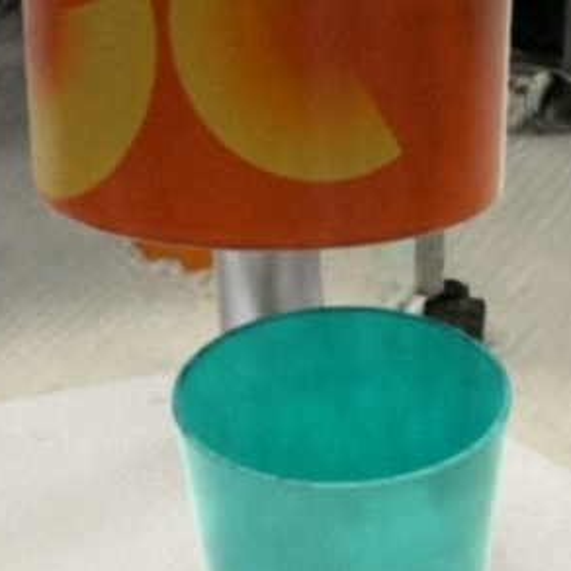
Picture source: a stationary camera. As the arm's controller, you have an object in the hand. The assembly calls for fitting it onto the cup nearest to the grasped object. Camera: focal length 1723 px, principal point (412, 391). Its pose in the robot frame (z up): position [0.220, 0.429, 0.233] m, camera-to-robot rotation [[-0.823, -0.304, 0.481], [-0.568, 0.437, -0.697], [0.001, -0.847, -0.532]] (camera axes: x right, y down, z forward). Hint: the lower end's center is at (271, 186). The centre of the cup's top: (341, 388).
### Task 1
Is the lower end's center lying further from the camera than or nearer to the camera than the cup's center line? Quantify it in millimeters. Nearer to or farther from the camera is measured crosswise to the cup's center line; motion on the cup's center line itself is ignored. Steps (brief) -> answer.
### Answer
Lower end at (271, 186), cup at (341, 388)
Gap along the axis ≈ 26.6 mm
Pushed straight on, it lands at (278, 349)
Its miss has a component of 41.0 px further from the camera
Scale that way ≈ 3.57 px/mm
Offset = 41.0 / 3.57 = 11.5 mm
=> Further, 11.5 mm
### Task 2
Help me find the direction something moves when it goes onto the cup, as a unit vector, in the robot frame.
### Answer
[0.00, 0.00, -1.00]
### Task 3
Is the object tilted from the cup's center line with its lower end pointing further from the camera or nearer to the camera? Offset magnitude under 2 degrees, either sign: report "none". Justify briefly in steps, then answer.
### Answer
If it were straight, the object would be seen about 65° from end-on
It's seen about 75° from end-on
Its top leans 75 - 65 = 10° further from the camera, so its lower end points nearer to the camera
=> Nearer
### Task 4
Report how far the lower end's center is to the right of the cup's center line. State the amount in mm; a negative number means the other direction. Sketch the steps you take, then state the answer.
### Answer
Lower end at (271, 186), cup at (341, 388)
Gap along the axis ≈ 26.6 mm
Pushed straight on, it lands at (278, 349)
Its miss has a component of 61.7 px to the left
Scale that way ≈ 6.87 px/mm
Offset = 61.7 / 6.87 = 9.0 mm
=> -9.0
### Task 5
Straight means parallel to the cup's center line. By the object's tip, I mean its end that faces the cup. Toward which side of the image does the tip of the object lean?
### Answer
Left
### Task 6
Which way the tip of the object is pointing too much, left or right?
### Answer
It points too much to the left.
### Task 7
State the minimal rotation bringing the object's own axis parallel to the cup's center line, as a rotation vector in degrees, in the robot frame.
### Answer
[-9, -5, 0]
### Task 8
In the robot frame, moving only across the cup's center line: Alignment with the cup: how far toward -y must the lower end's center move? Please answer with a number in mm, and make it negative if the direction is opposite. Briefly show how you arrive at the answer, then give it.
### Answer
Move to the right ≈ 9.0 mm, along [-0.78, -0.62, 0.00]
Move further from the camera ≈ -11.5 mm, along [0.62, -0.78, 0.00]
y: 9.0 × -0.62 + -11.5 × -0.78 = 3.4 mm
=> -3.4
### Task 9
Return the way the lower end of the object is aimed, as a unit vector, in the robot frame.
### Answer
[-0.09, 0.16, -0.98]
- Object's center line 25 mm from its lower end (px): (269, 6)
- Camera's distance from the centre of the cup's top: 24.7 cm
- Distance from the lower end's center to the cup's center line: 14.6 mm
